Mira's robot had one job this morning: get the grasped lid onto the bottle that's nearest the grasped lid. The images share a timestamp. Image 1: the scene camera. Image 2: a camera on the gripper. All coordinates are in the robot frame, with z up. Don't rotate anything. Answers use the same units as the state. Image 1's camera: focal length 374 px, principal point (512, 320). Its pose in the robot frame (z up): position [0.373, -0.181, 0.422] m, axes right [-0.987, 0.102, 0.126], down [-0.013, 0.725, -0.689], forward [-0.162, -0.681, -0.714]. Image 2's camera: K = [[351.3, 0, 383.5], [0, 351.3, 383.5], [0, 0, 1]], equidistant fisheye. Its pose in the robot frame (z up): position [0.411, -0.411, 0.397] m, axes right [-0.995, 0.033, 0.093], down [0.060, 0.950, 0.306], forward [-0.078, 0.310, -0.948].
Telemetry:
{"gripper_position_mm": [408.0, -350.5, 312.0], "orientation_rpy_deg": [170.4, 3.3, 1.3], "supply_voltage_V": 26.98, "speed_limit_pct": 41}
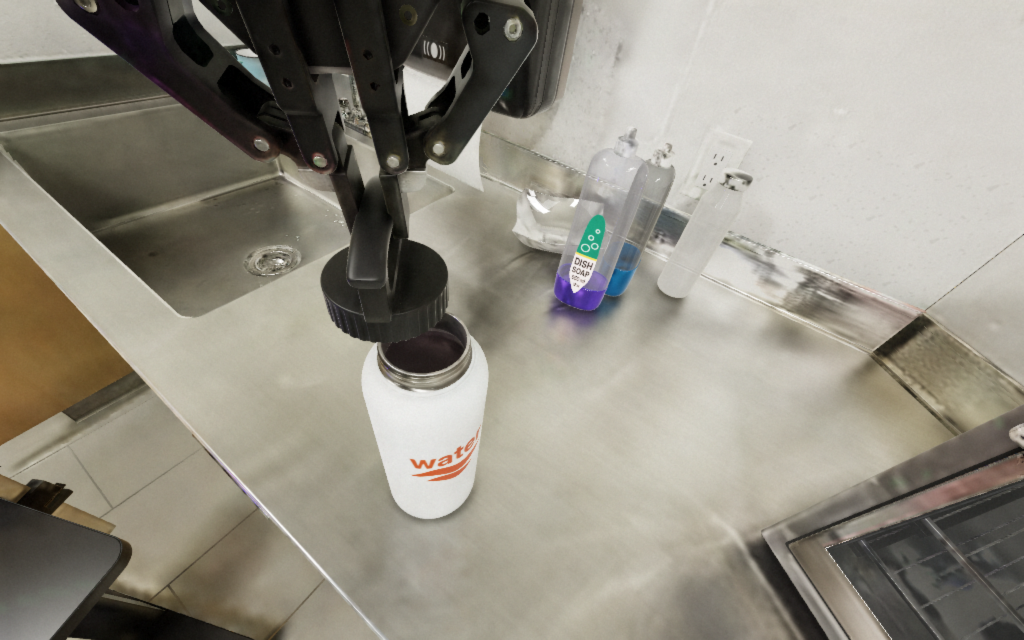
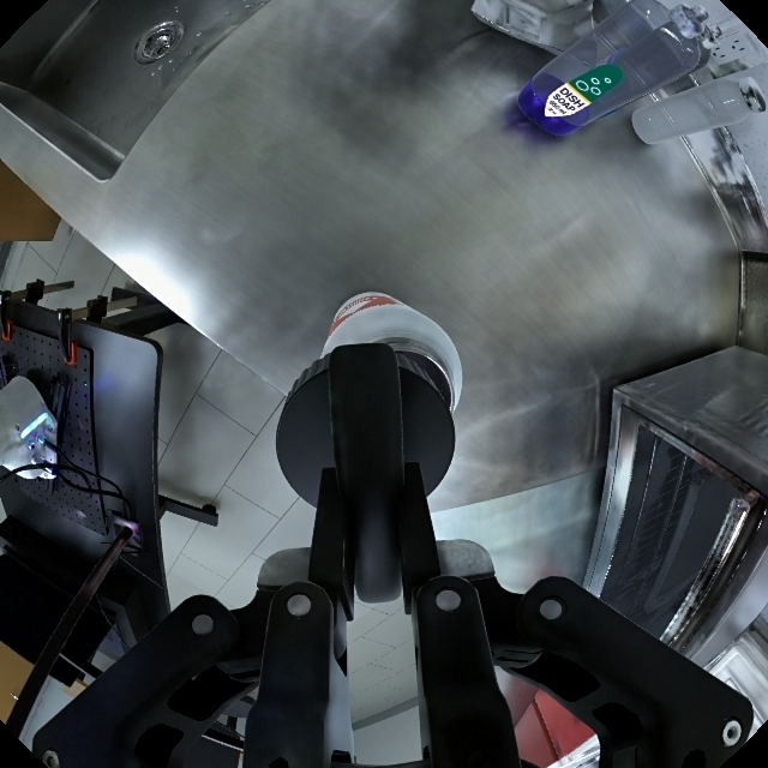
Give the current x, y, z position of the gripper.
[408.0, -350.5, 312.0]
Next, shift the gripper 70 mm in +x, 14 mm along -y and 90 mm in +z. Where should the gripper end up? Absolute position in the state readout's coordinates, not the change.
[478.0, -364.5, 402.0]
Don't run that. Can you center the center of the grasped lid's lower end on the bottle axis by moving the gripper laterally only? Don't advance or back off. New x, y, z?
[388.9, -346.9, 312.0]
